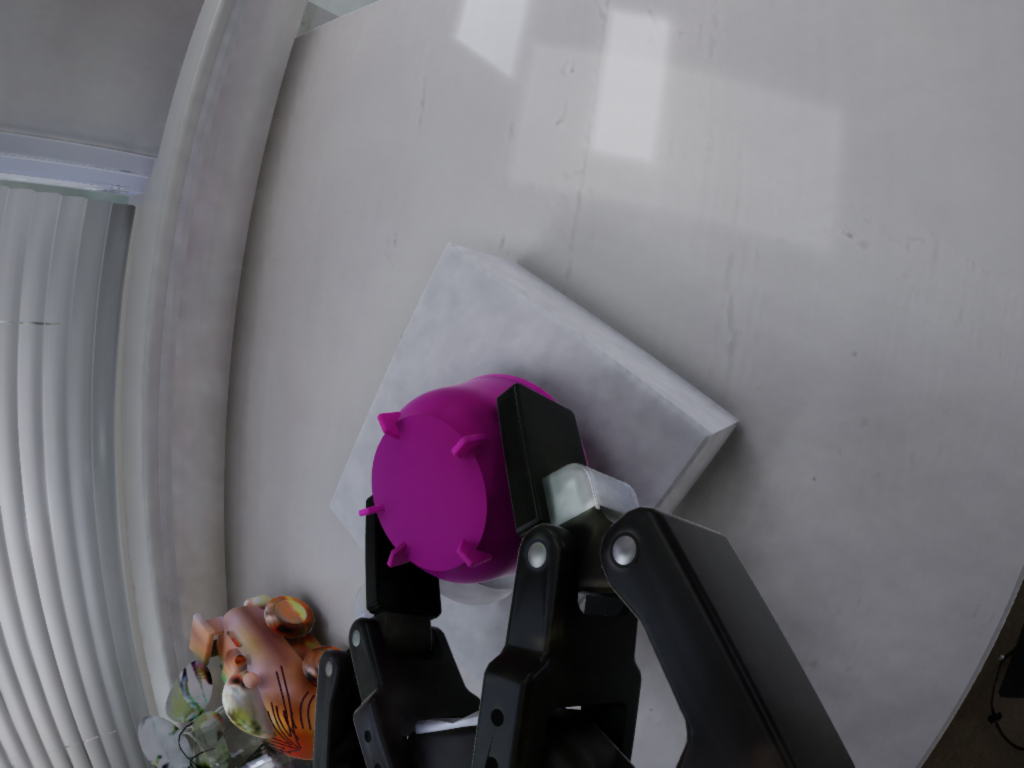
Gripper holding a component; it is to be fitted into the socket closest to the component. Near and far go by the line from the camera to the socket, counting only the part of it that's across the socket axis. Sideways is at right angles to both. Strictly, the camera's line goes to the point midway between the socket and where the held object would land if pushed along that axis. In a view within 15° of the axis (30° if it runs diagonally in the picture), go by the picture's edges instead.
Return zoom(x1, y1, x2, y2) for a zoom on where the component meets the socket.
zoom(230, 140, 750, 660)
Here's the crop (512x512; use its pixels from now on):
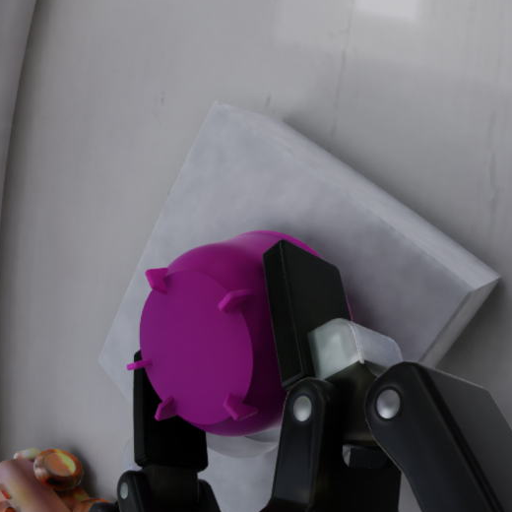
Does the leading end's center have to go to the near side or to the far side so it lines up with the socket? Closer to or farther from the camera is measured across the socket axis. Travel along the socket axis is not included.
Far side
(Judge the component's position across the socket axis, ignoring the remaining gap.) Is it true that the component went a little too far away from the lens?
No
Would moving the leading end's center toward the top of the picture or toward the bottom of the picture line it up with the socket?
Down
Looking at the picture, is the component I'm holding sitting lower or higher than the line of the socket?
higher
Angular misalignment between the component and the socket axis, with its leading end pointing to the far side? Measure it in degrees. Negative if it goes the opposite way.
0
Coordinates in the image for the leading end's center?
[264, 331]
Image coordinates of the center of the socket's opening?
[222, 370]
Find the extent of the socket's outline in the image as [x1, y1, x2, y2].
[158, 277, 301, 457]
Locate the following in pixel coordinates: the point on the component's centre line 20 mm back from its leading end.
[220, 341]
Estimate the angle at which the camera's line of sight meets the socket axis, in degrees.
43
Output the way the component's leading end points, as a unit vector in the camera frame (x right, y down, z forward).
[0.57, -0.01, 0.82]
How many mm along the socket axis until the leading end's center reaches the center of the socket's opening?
7.3 mm
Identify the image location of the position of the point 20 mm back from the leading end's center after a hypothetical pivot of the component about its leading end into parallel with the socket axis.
[220, 342]
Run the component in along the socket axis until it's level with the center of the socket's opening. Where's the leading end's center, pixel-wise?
[278, 327]
